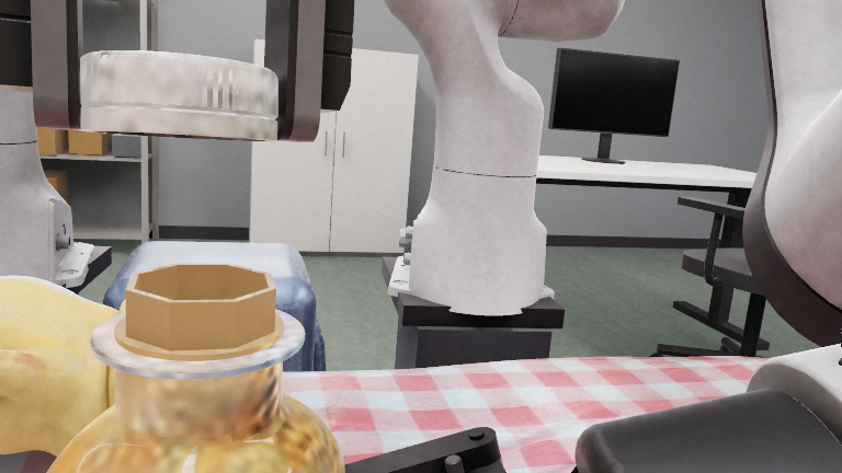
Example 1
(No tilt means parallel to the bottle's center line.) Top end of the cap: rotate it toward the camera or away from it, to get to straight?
Toward
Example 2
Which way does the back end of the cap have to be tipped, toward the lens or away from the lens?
Toward the lens
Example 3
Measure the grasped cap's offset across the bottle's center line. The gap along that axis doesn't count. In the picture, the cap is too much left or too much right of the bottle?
Too much left
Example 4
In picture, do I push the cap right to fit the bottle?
Yes
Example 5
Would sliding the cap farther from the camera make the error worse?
No
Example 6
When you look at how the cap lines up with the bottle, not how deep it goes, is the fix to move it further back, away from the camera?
Yes
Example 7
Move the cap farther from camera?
Yes
